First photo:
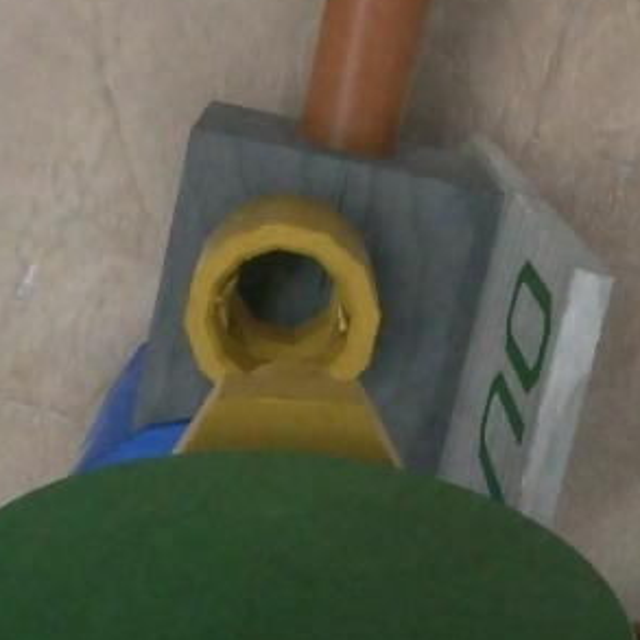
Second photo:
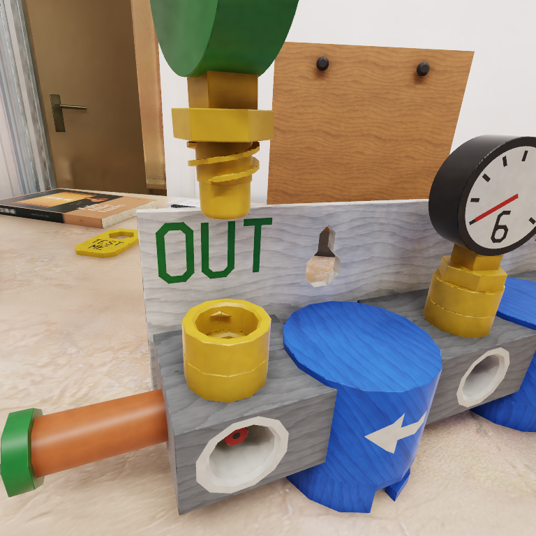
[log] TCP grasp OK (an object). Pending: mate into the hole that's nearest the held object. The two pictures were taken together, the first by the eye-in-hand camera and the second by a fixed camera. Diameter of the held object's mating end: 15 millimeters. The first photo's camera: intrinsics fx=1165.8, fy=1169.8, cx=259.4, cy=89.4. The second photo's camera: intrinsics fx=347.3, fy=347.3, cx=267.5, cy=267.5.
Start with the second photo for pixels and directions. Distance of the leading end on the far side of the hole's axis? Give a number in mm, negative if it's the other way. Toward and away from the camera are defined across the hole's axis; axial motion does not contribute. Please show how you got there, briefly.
The second photo: leading end at (225, 214), hole at (227, 318)
The first photo: leading end at (290, 414), hole at (281, 319)
Let g be the gap along the axis, d the offset away from the second photo's camera, and s the offset to the right in the second photo
s ≈ -0.8 mm
In the second photo it looks 31.4 mm out along the axis: 0.86 g + 0.52 d = 31.4
In the first photo it looks 2.3 mm across the axis (right is positive): 0.92 d - 0.4 s = 2.3
Solving: g = 35.2 mm, d = 2.2 mm
=> 2.2
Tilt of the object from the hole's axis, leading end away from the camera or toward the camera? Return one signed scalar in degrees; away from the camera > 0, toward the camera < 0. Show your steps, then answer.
If it were straight, the object would be seen about 76° from end-on
It's seen about 75° from end-on
Its tail end leans 76 - 75 = 1° toward the camera, so its leading end points away from the camera
=> 1
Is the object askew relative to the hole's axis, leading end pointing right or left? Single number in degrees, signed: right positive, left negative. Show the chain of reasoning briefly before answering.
Leading end at (225, 214)
50 mm back along its center line: (220, 14)
If it were straight, that would be at (227, 16)
The difference has a component of 7.5 px left
At about 4.11 px/mm, that's 7.5 / 4.11 = 1.8 mm
Its tail end leans asin(1.8 / 50) = 2° that way, so its leading end points right
=> 2
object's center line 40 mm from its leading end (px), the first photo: (280, 578)
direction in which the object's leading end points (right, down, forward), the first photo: [0.05, -0.08, 1.00]
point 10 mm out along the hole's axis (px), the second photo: (227, 292)
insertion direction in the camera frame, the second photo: [-0.06, 0.92, 0.38]
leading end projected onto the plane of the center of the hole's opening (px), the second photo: (224, 315)
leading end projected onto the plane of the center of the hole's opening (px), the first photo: (296, 321)
